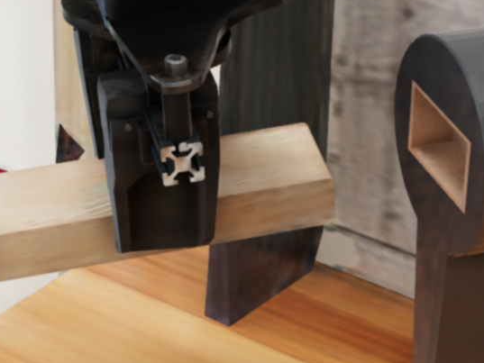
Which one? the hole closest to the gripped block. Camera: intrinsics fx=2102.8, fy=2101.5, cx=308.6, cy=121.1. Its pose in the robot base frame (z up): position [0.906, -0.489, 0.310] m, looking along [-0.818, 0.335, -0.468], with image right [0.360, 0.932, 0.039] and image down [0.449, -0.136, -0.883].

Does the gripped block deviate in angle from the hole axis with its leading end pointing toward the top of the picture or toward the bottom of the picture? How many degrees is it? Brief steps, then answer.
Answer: Leading end at (322, 171)
50 mm back along its center line: (137, 204)
If it were straight, that would be at (142, 199)
The difference has a component of 4.0 px toward the bottom of the picture
At about 3.84 px/mm, that's 4.0 / 3.84 = 1.0 mm
Its rear end leans asin(1.0 / 50) = 1° that way, so its leading end points toward the top of the picture
Final answer: up, 1°

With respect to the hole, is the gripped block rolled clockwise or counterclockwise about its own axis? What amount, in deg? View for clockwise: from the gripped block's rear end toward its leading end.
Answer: clockwise, 2°

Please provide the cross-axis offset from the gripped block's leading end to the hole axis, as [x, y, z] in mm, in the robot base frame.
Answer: [18.1, 0.0, 13.3]

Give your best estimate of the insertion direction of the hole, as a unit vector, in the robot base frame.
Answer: [0.00, 1.00, 0.00]

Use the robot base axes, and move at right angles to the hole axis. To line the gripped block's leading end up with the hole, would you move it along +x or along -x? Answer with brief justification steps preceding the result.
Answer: Move toward the bottom of the picture ≈ -2.0 mm, along [0.52, 0.00, -0.86]
Move to the far side ≈ -22.4 mm, along [-0.86, 0.00, -0.52]
x: -2.0 × 0.52 + -22.4 × -0.86 = 18.2 mm
Final answer: +x

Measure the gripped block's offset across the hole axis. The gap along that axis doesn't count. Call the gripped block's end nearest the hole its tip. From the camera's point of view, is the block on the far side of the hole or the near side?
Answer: The far side

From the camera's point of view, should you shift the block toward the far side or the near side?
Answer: The near side

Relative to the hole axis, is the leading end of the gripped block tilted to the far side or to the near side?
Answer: near side

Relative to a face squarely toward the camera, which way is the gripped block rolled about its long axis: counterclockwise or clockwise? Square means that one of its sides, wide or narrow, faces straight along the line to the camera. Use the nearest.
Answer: clockwise
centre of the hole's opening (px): (438, 145)
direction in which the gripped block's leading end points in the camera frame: [0.97, -0.17, 0.19]
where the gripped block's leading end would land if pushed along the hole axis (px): (407, 158)
